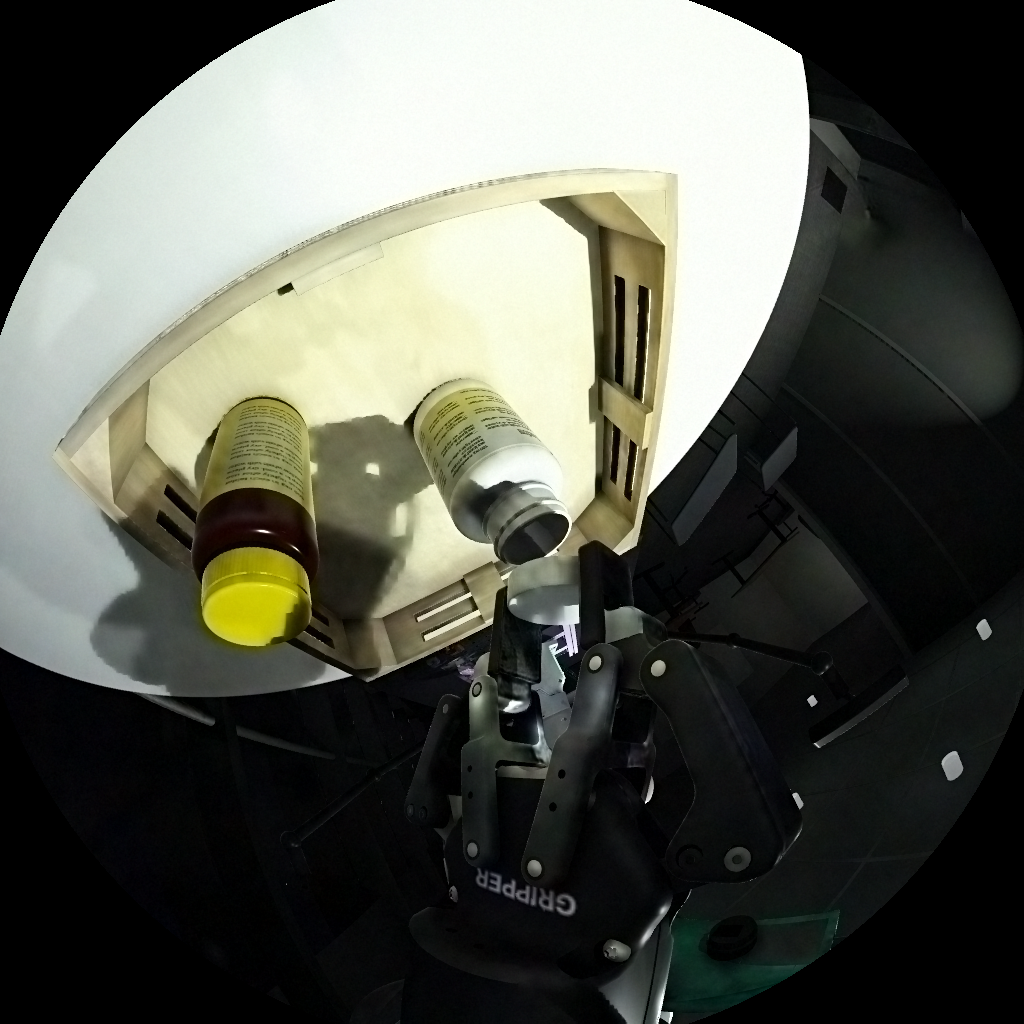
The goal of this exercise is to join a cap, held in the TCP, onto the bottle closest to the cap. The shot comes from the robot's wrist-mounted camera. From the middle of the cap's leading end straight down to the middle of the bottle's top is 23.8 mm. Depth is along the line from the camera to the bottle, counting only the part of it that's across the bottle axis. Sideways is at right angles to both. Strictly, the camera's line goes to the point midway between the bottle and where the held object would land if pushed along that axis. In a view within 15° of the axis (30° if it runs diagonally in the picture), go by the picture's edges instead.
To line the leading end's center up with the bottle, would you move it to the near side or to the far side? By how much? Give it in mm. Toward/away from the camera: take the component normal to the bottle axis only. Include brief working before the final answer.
Leading end at [560, 581], bottle at [537, 540]
Gap along the axis ≈ 23.8 mm
Pushed straight on, it lands at [531, 537]
Its miss has a component of 5.9 px to the near side
Scale that way ≈ 1.21 px/mm
Offset = 5.9 / 1.21 = 4.9 mm
Answer: far side, 4.9 mm
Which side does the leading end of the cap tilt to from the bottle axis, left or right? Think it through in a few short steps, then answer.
Leading end at [560, 581]
10 mm back along its center line: [561, 605]
If it were straight, that would be at [573, 601]
The difference has a component of 12.2 px left
At about 2.68 px/mm, that's 12.2 / 2.68 = 4.6 mm
Its rear end leans asin(4.6 / 10) = 27° that way, so its leading end points right
Answer: right
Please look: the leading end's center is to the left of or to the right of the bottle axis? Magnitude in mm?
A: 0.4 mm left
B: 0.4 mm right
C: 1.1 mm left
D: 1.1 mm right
C
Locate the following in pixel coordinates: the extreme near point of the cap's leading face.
[547, 556]
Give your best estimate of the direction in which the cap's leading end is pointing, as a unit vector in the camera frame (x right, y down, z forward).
[0.03, -0.80, 0.60]
